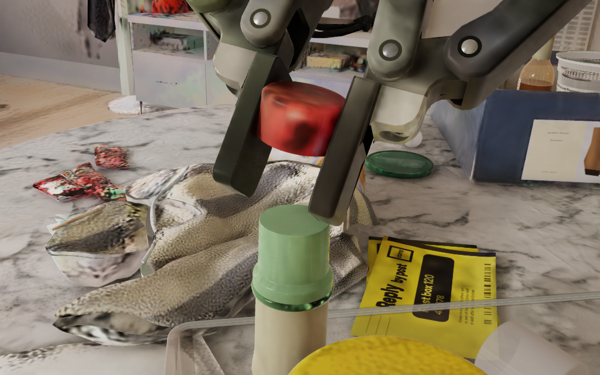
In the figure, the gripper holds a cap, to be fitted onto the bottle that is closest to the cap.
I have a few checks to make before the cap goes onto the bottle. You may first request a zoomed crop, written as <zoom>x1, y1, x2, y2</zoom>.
<zoom>160, 50, 410, 300</zoom>
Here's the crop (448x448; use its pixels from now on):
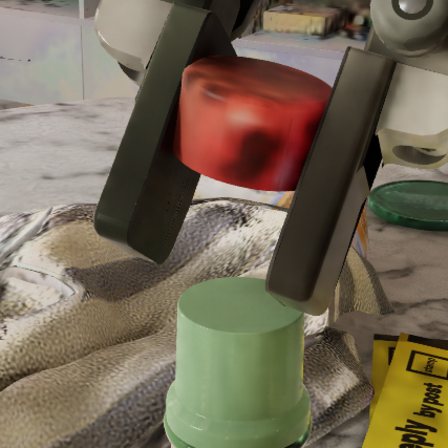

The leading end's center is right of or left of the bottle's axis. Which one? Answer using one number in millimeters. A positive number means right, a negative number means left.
+0.3

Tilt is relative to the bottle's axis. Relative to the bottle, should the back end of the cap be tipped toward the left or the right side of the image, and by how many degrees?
Toward the left side, 10 degrees

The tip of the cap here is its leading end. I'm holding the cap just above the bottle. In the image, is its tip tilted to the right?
No

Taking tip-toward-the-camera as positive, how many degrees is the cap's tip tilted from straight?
-3 degrees

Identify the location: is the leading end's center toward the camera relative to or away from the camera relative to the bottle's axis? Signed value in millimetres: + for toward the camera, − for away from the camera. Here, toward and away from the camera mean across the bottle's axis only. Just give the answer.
+4.0

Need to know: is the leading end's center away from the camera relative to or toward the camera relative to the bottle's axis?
Toward
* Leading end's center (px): (248, 160)
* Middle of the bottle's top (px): (241, 302)
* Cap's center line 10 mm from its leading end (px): (260, 99)
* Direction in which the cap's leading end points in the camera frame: [-0.20, 0.88, 0.43]
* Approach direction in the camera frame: [-0.03, 0.92, 0.40]

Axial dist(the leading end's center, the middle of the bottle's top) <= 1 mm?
No
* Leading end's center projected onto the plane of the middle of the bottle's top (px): (243, 313)
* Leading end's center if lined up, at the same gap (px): (246, 152)
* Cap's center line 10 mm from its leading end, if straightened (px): (249, 97)
